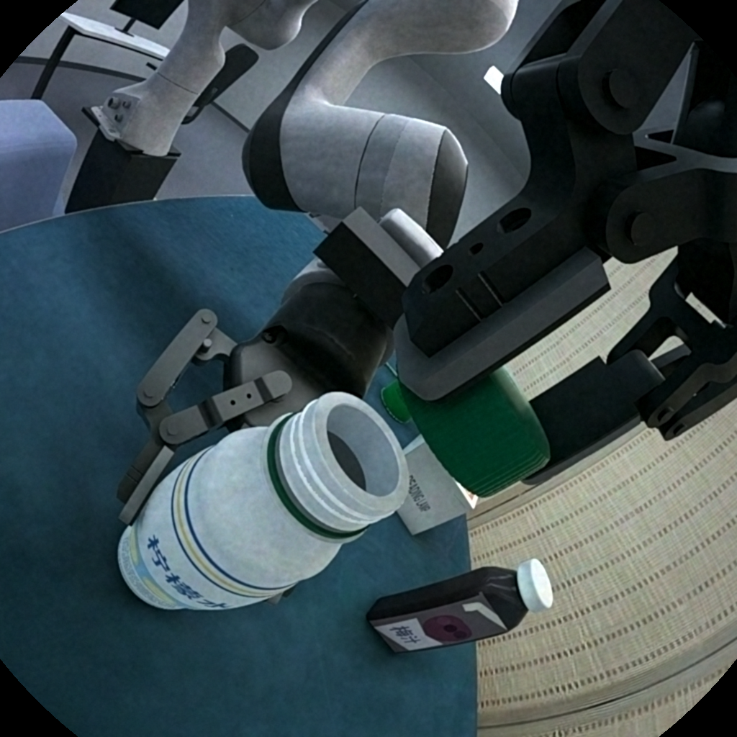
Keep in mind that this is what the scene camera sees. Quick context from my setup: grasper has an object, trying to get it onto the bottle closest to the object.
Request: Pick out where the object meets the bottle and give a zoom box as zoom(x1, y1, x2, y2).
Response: zoom(240, 280, 530, 570)
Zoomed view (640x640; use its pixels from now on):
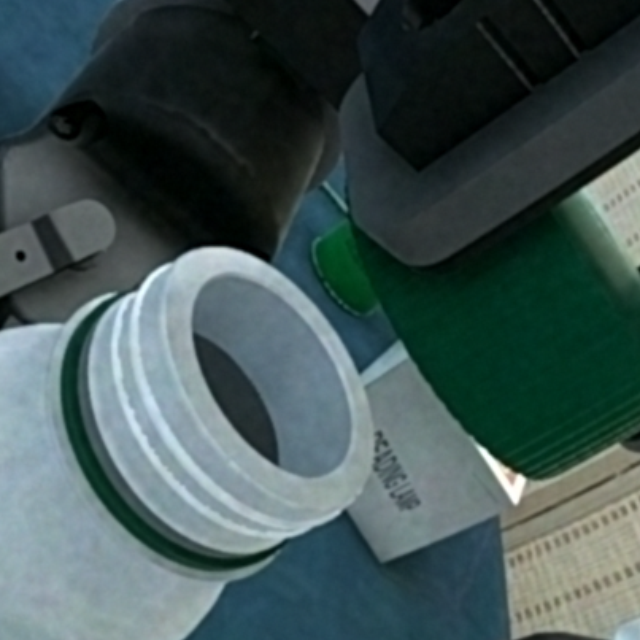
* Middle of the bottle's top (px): (280, 370)
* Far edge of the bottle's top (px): (341, 338)
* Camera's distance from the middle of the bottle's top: 8.1 cm
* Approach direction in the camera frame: [-0.71, 0.57, 0.41]
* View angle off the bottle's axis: 58°
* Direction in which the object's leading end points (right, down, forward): [-0.72, 0.56, 0.40]
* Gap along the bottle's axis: 19.5 mm
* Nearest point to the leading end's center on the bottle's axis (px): (418, 281)
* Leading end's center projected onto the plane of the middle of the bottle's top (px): (335, 391)
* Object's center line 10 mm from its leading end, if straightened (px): (540, 262)
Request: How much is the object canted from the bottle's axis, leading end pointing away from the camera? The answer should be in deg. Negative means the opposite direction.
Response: 0
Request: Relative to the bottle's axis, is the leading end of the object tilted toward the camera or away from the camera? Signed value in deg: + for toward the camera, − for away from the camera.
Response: 0
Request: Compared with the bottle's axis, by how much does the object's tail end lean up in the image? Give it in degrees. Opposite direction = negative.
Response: 0
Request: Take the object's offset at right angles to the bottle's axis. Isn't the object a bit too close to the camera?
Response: No
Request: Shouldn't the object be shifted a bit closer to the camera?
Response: Yes
